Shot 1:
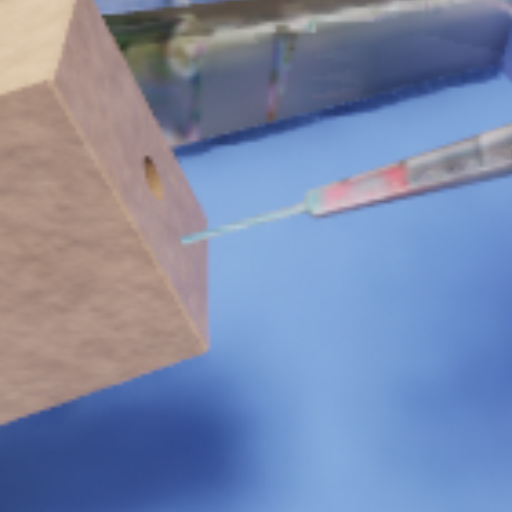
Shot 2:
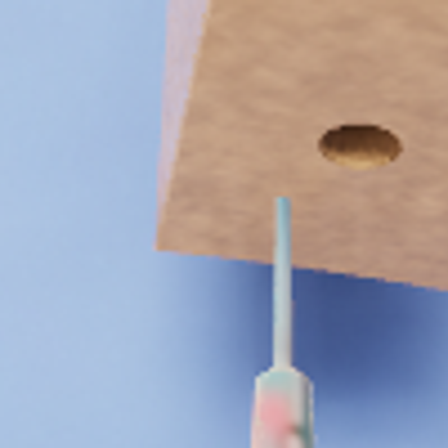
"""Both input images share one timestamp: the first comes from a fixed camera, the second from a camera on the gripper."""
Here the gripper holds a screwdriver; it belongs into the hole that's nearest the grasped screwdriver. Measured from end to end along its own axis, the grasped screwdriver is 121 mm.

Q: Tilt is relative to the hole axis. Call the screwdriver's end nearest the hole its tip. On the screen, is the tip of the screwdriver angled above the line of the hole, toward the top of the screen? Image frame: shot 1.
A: Yes

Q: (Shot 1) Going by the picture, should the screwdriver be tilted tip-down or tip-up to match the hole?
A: tip-down

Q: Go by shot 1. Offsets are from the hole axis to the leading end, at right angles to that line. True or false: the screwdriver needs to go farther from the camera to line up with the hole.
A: False

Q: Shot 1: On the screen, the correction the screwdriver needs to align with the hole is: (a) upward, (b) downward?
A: (a) upward

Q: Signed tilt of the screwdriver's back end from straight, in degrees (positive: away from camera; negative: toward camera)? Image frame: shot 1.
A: +4°
